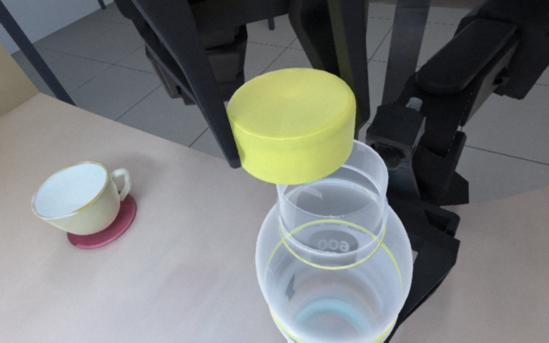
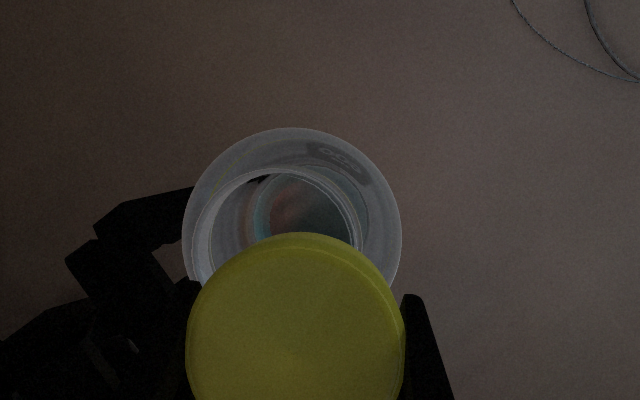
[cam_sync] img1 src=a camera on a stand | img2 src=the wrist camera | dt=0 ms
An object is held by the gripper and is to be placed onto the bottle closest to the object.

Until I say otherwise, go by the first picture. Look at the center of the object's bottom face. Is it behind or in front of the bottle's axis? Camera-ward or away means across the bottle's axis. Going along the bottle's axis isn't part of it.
behind
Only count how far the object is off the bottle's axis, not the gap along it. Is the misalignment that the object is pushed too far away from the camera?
Yes
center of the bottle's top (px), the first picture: [330, 172]
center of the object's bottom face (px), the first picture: [293, 141]
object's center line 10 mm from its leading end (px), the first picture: [291, 119]
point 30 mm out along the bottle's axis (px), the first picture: [330, 97]
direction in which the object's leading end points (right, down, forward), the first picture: [0.12, 0.69, 0.71]
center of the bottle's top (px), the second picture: [274, 251]
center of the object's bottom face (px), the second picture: [301, 328]
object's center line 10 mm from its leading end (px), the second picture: [297, 341]
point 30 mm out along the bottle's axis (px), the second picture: [253, 267]
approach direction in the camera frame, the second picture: [0.03, 0.01, 1.00]
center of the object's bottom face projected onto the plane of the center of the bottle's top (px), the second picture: [302, 324]
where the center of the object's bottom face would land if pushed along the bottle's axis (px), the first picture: [294, 149]
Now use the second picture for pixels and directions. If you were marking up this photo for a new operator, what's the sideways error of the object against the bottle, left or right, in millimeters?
Right, 6.3 mm
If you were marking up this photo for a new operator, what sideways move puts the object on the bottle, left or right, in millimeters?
Left, 6.3 mm
